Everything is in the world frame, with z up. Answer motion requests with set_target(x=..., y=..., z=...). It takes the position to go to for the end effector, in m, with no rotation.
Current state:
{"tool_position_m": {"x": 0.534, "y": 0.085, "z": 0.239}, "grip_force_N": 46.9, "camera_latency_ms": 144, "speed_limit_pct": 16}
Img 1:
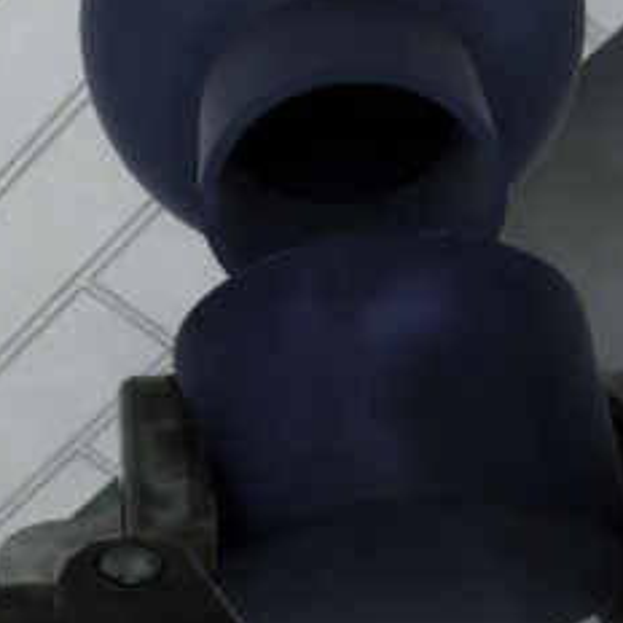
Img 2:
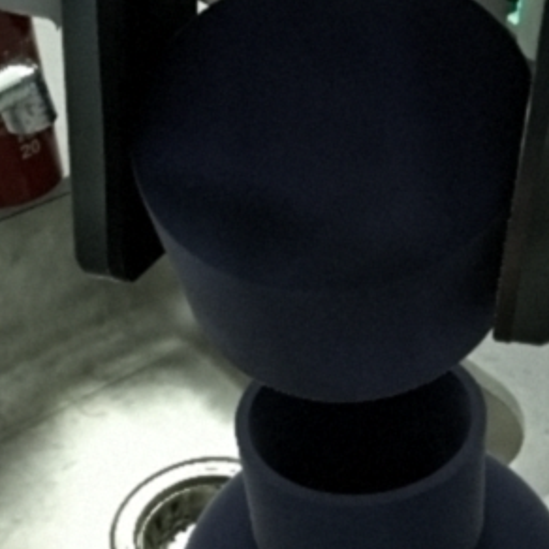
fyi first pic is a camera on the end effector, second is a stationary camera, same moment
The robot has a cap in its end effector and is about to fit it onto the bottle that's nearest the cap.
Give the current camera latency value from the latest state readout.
144 ms
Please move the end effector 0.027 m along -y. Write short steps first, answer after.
Now at {"x": 0.534, "y": 0.085, "z": 0.239}
Move by {"x": 0.000, "y": -0.027, "z": 0.000}
x: 0.534 + 0.000 = 0.534
y: 0.085 - 0.027 = 0.058
z: 0.239 + 0.000 = 0.239
Answer: set_target(x=0.534, y=0.058, z=0.239)
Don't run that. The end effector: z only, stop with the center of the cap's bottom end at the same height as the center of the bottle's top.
set_target(x=0.534, y=0.085, z=0.212)
